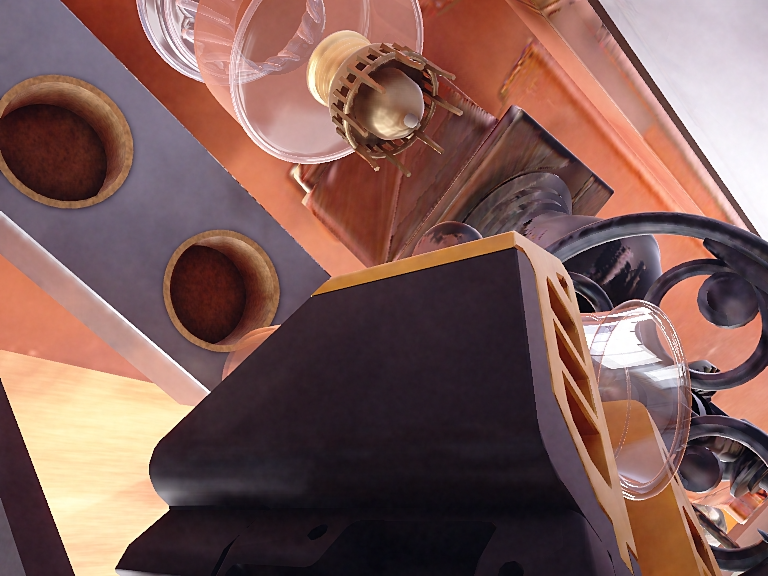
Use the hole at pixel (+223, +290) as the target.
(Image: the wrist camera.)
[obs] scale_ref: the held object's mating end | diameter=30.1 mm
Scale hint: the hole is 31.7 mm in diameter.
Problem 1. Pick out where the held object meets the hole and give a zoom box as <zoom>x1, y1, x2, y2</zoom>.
<zoom>10, 126, 460, 576</zoom>
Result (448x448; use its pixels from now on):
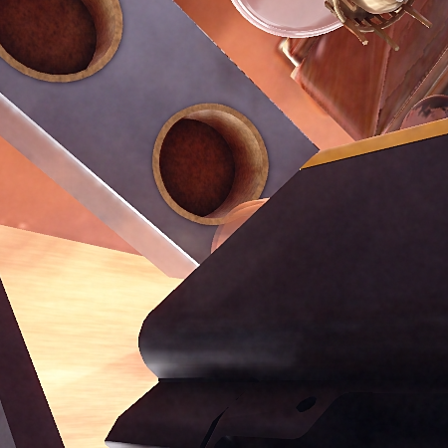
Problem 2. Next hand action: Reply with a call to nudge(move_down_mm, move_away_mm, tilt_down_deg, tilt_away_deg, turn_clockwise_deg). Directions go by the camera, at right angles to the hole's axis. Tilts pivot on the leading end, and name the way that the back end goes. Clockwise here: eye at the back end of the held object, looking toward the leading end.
nudge(-25.6, 0.3, -2, -9, 0)
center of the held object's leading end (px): (257, 253)
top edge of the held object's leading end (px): (254, 200)
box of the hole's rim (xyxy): [159, 109, 262, 218]
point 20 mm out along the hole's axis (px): (241, 157)
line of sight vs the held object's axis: 34 degrees
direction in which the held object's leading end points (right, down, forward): [-0.68, 0.06, 0.73]
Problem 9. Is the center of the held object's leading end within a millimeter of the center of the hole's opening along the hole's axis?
no
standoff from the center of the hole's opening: 26.2 mm
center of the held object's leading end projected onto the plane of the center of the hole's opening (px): (218, 251)
